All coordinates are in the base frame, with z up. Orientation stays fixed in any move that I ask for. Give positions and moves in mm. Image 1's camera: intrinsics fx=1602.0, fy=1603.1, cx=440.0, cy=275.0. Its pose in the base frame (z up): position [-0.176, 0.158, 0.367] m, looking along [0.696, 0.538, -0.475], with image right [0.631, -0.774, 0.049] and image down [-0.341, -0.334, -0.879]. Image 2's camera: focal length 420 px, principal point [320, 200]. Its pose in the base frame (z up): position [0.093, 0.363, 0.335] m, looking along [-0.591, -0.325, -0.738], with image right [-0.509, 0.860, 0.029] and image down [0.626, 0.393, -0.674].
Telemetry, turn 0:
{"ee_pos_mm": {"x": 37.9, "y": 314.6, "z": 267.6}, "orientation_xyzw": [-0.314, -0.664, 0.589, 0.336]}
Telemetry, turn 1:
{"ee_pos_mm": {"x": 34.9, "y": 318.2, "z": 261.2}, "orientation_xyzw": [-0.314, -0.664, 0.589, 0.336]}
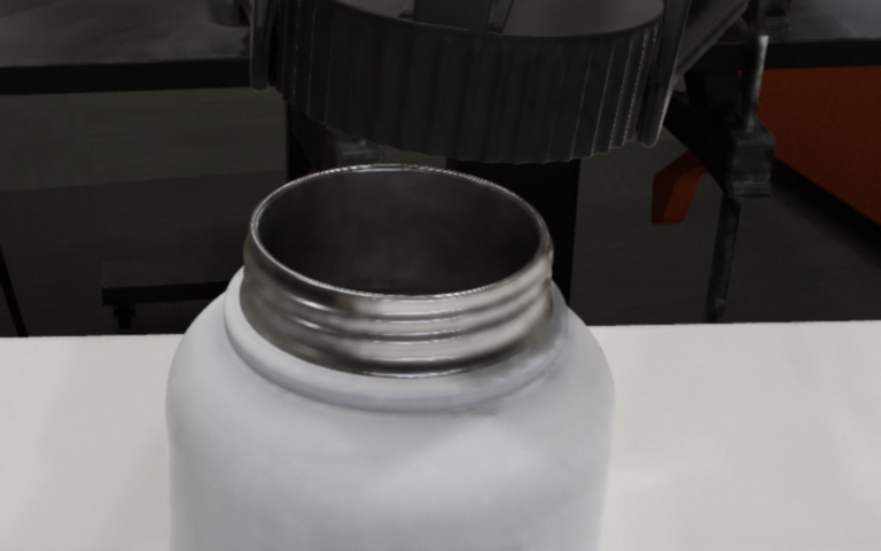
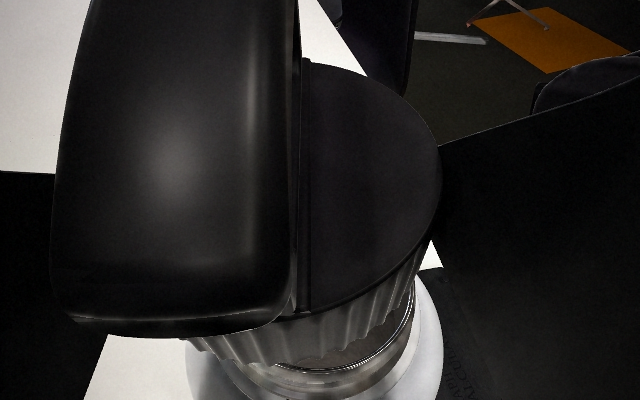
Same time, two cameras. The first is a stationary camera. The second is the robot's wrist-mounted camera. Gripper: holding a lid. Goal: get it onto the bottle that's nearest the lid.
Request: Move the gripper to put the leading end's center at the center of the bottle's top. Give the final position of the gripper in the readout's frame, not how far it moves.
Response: {"x": 28.2, "y": 325.3, "z": 234.5}
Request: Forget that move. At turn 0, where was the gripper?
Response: {"x": 37.9, "y": 314.6, "z": 267.6}
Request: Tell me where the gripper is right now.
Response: {"x": 34.9, "y": 318.2, "z": 261.2}
